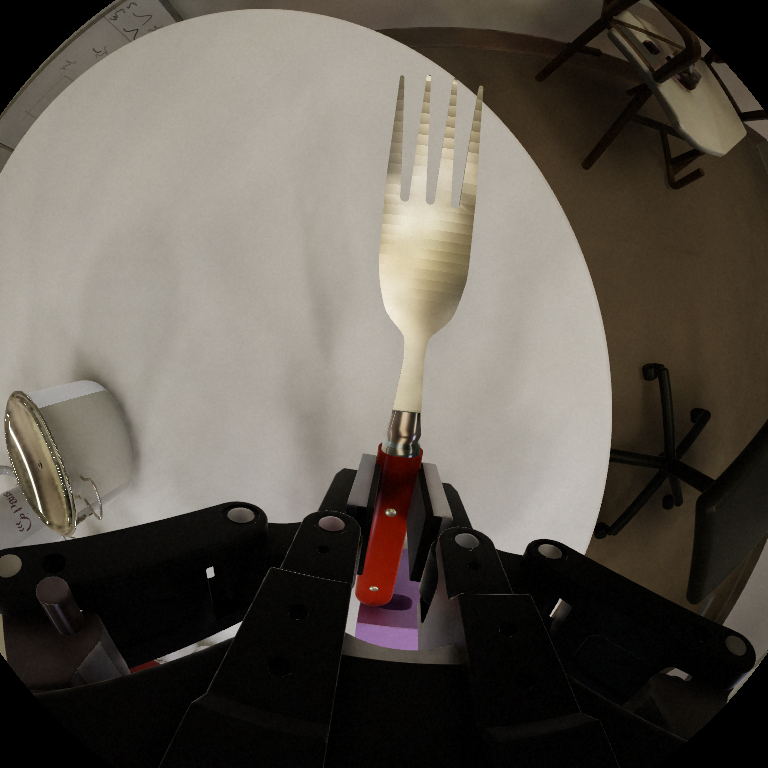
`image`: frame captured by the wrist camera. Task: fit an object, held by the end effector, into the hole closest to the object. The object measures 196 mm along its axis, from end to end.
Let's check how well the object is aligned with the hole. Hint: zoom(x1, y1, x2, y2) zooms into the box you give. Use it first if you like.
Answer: zoom(300, 490, 480, 670)
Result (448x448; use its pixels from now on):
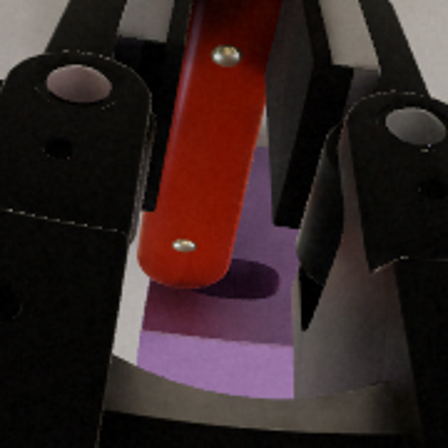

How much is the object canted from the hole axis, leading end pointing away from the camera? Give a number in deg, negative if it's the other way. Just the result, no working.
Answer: 10.6

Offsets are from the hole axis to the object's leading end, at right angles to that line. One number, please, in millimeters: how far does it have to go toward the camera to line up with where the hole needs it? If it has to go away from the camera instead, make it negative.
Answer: -3 mm
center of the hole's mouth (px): [230, 278]
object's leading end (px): [179, 278]
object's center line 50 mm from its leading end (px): [205, 116]
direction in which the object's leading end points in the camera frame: [-0.10, 0.93, 0.35]

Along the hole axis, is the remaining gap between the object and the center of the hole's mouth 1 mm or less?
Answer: yes
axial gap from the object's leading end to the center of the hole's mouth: 1 mm
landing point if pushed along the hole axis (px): [179, 280]
